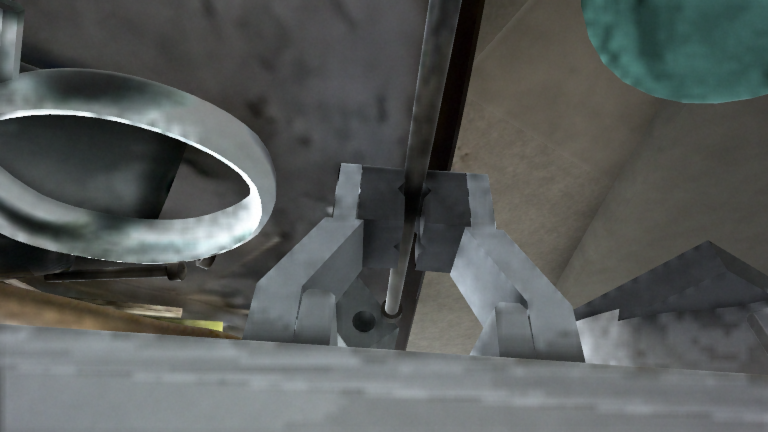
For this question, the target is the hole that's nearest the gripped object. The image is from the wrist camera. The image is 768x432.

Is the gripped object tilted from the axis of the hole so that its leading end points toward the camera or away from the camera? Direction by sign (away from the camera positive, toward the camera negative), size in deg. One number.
7
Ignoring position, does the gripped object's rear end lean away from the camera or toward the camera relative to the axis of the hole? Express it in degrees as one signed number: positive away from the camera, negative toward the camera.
-7
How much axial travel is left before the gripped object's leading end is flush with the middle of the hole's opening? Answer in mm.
3.4 mm
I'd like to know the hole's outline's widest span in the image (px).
24 px
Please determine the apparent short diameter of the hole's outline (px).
22 px
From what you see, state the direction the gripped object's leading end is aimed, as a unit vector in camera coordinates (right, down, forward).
[-0.05, 0.54, 0.84]
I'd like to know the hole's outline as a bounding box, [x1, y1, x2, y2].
[352, 310, 375, 332]
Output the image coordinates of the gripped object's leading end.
(391, 312)
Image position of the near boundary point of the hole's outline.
(362, 332)
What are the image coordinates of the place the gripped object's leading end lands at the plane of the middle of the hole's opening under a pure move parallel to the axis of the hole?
(390, 317)
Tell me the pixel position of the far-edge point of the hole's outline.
(365, 310)
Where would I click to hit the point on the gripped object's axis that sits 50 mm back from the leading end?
(402, 246)
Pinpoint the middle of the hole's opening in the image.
(364, 321)
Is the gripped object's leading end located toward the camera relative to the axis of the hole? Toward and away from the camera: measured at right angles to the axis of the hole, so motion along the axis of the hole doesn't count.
no
